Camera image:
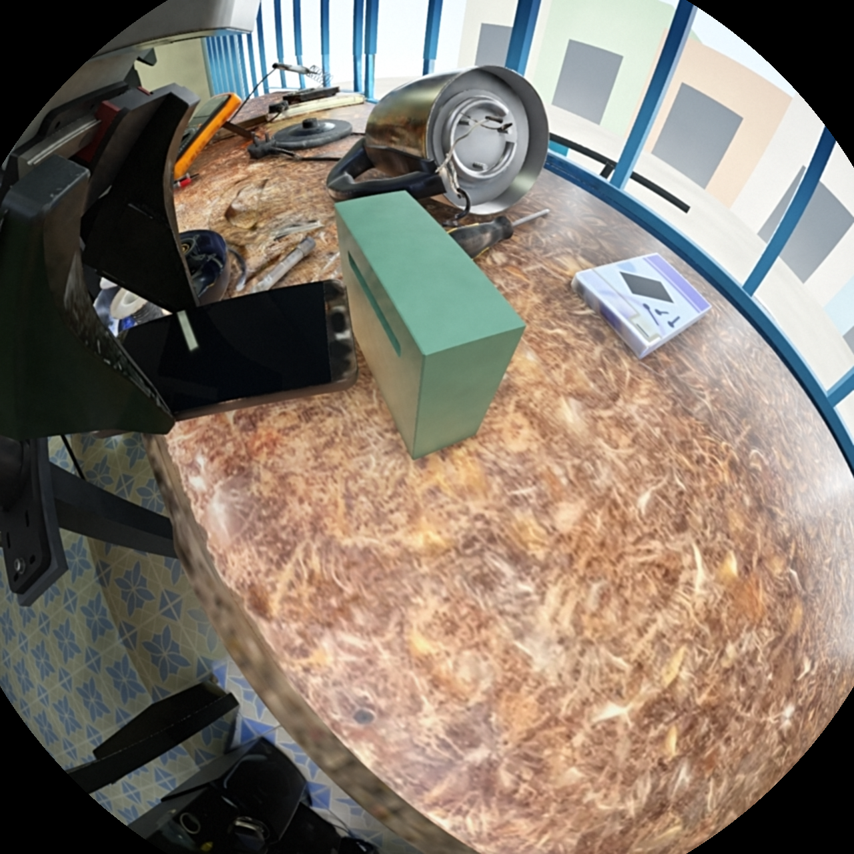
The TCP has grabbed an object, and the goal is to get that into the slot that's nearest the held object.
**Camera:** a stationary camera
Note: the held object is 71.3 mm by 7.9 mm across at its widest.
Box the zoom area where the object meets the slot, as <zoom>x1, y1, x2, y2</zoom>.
<zoom>60, 100, 480, 520</zoom>
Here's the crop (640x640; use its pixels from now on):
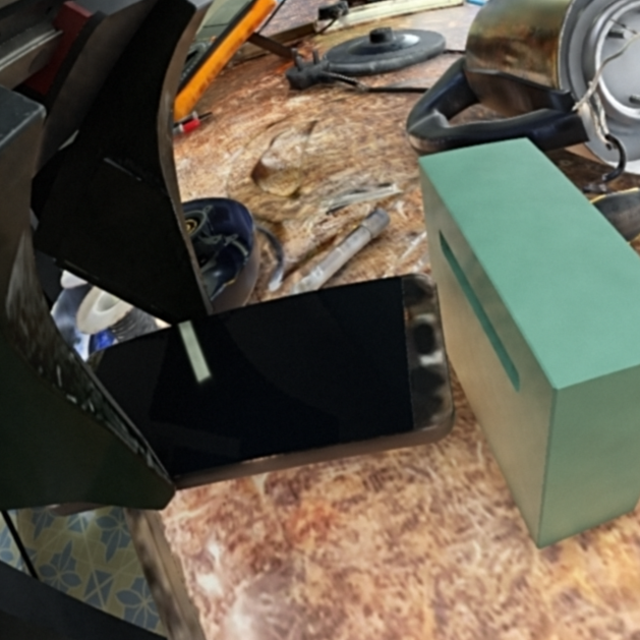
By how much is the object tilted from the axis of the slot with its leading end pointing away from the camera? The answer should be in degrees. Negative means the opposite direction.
-7
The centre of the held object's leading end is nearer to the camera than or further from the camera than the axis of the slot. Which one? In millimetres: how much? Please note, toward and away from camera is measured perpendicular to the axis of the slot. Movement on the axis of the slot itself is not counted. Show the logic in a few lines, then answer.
Leading end at (444, 344), slot at (473, 300)
Gap along the axis ≈ 10.5 mm
Pushed straight in, it lands at (475, 334)
Its miss has a component of 7.0 px further from the camera
Scale that way ≈ 0.66 px/mm
Offset = 7.0 / 0.66 = 10.6 mm
Final answer: Further, 10.6 mm
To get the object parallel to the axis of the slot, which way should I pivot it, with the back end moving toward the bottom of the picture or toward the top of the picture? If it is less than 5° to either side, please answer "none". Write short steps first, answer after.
Leading end at (444, 344)
50 mm back along its center line: (293, 370)
If it were straight, that would be at (296, 396)
The difference has a component of 25.3 px toward the top of the picture
At about 3.11 px/mm, that's 25.3 / 3.11 = 8.1 mm
Its back end leans asin(8.1 / 50) = 9° that way, so its leading end points toward the bottom of the picture
Final answer: Down
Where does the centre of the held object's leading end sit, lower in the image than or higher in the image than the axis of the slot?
Lower
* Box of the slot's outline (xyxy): [439, 229, 519, 393]
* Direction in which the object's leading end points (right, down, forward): [0.97, -0.16, 0.20]
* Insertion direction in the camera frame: [0.90, -0.35, 0.25]
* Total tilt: 12°
